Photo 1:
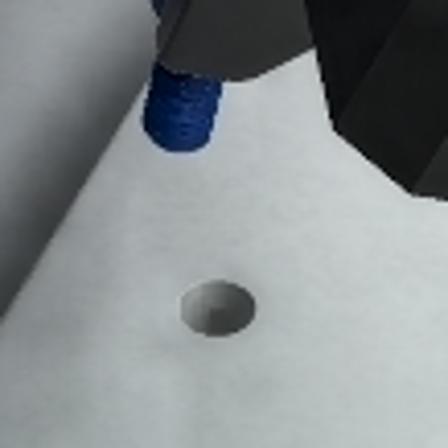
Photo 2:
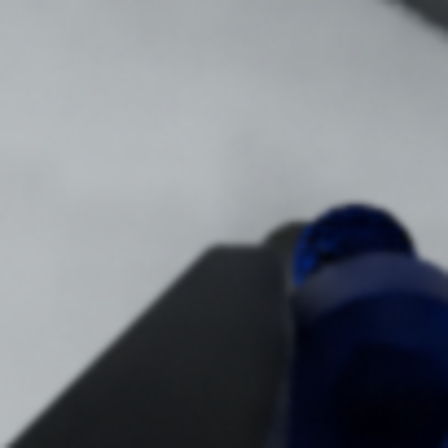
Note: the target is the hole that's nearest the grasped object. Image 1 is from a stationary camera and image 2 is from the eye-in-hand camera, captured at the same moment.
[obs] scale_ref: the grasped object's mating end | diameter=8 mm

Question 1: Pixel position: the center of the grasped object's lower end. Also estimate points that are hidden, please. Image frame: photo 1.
(175, 127)

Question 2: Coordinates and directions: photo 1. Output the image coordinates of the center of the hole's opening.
(216, 307)

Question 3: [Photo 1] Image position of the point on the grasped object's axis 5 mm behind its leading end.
(183, 97)

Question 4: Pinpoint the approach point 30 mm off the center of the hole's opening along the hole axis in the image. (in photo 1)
(221, 125)

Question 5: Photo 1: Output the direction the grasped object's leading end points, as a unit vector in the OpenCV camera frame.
[-0.27, 0.66, 0.70]

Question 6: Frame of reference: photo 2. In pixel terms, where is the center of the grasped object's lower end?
(353, 260)

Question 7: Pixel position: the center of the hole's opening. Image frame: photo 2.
(306, 274)

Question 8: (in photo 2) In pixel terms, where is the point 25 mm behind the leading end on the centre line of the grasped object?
(387, 386)

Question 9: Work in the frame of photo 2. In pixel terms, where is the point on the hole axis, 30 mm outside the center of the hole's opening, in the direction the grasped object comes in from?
(367, 336)

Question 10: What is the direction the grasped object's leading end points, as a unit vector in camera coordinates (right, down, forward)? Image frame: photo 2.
[0.01, -0.22, 0.98]

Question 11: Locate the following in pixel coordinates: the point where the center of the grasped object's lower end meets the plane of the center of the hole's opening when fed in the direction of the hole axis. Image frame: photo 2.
(292, 209)

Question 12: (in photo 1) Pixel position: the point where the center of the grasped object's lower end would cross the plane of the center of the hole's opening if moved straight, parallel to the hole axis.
(173, 320)

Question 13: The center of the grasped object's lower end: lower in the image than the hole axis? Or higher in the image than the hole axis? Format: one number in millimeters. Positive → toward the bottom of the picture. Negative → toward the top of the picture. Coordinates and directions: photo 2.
-5.4

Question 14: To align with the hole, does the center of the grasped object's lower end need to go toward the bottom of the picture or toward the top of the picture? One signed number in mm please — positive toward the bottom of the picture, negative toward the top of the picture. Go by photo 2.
5.4

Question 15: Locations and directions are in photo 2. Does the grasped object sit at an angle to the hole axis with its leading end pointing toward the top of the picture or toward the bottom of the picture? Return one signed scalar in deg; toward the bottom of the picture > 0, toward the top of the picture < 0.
-8

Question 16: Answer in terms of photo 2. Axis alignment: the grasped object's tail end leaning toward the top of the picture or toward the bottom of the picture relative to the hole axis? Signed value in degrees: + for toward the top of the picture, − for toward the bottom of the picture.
-8

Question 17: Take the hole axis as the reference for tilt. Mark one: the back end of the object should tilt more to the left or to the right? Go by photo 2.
right
